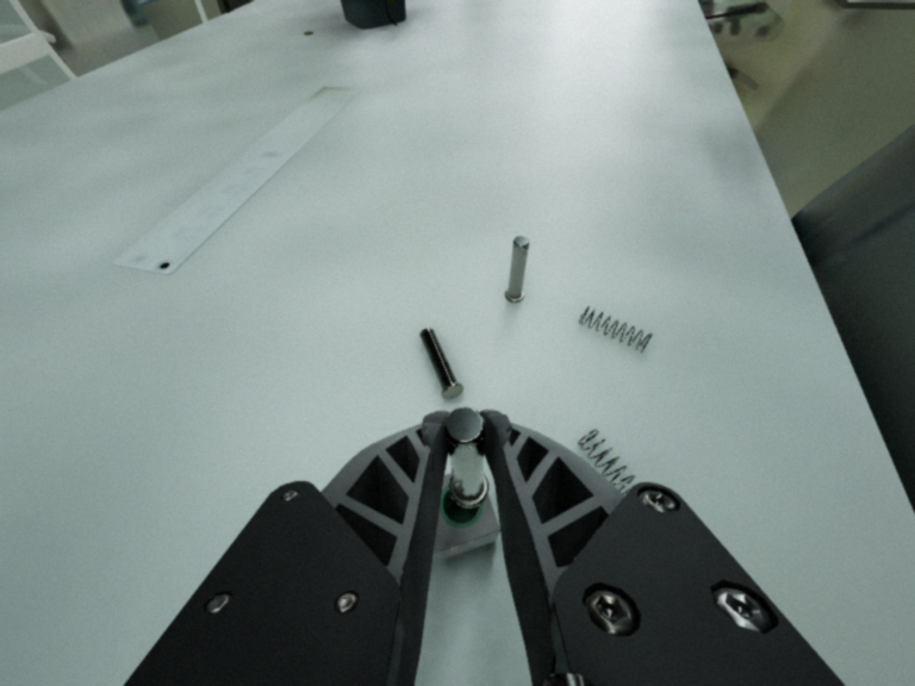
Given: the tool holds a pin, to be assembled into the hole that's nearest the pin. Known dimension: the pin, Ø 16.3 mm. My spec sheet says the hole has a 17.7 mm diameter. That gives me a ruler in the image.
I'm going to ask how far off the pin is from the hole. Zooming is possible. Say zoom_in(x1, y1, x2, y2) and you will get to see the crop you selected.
zoom_in(400, 430, 530, 560)
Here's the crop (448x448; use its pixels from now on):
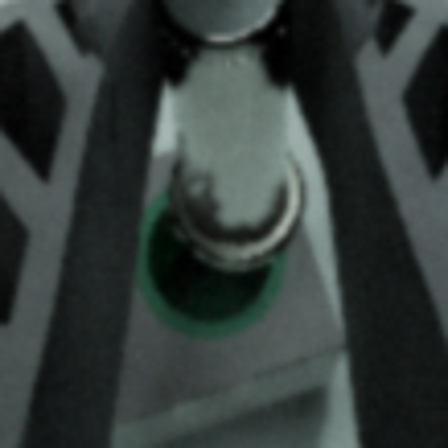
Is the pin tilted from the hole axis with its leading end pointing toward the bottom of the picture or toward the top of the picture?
down
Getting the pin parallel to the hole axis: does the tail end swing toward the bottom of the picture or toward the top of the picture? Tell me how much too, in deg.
4 degrees down
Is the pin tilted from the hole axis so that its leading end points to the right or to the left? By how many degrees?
0 degrees
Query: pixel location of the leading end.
[236, 198]
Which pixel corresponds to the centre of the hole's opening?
[209, 252]
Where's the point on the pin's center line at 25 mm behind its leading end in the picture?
[231, 123]
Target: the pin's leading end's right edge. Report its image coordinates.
[304, 197]
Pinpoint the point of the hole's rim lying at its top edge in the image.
[208, 187]
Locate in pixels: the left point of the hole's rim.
[146, 253]
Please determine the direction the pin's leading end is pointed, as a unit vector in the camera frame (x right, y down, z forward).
[0.05, 0.63, 0.78]
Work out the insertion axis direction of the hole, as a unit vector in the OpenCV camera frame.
[0.04, 0.58, 0.81]
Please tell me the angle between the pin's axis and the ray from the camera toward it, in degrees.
17
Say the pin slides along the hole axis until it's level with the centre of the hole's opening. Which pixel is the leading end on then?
[239, 253]
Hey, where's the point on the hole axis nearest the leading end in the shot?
[200, 197]
